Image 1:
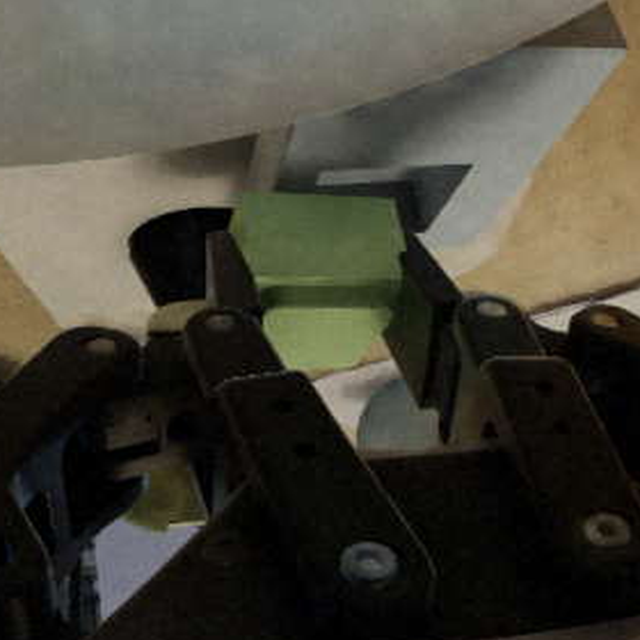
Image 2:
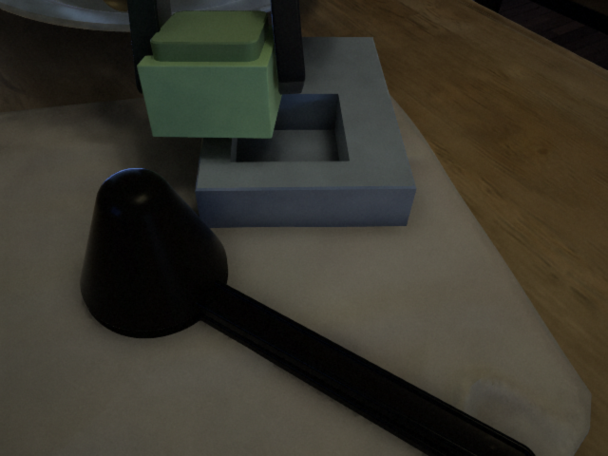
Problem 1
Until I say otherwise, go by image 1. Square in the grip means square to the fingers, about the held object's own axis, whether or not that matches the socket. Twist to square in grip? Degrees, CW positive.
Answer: -8°
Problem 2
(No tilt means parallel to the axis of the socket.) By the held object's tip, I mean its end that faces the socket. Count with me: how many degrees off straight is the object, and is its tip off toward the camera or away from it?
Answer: 10 degrees, away from the camera.
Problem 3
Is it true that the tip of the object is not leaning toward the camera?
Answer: Yes
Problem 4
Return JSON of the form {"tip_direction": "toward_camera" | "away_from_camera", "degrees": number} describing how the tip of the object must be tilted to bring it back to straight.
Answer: {"tip_direction": "toward_camera", "degrees": 10}
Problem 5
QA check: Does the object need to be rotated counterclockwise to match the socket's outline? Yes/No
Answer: Yes
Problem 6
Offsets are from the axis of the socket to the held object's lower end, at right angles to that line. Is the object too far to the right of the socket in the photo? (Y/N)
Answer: N
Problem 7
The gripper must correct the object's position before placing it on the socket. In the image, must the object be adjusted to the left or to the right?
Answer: To the right
